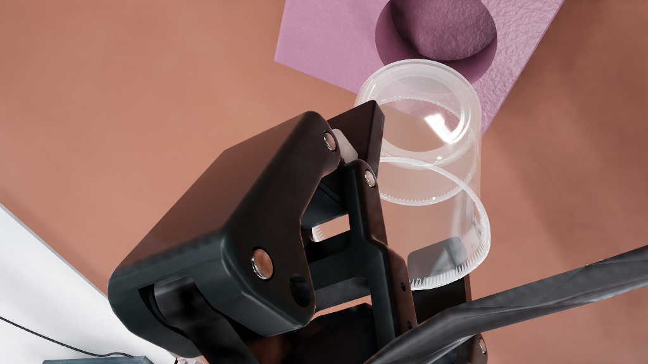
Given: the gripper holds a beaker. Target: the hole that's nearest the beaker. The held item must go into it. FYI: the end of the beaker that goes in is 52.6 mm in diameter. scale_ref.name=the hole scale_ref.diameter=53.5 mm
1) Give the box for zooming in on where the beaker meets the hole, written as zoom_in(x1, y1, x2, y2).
zoom_in(210, 0, 560, 350)
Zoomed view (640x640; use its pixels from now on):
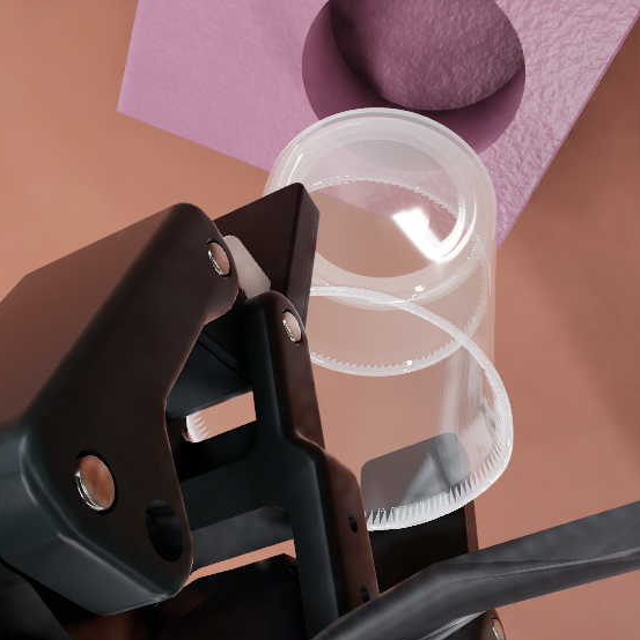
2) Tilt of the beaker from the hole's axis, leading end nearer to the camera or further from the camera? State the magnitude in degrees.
5° further
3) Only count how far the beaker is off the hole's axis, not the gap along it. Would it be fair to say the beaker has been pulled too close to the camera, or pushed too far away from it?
pushed
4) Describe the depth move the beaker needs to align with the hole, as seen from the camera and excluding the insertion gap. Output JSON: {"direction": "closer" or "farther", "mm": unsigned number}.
{"direction": "closer", "mm": 16.1}
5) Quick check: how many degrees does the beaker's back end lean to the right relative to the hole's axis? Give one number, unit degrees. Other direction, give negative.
5
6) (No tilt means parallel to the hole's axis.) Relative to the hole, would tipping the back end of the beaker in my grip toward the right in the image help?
No
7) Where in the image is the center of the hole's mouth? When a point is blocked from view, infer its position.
[409, 76]
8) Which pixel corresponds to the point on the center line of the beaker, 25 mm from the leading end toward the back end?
[367, 270]
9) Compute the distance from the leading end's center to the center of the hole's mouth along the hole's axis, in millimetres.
32.0
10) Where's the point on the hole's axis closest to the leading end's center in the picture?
[384, 146]
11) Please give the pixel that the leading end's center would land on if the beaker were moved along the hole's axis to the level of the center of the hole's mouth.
[403, 135]
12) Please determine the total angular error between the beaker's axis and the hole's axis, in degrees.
7
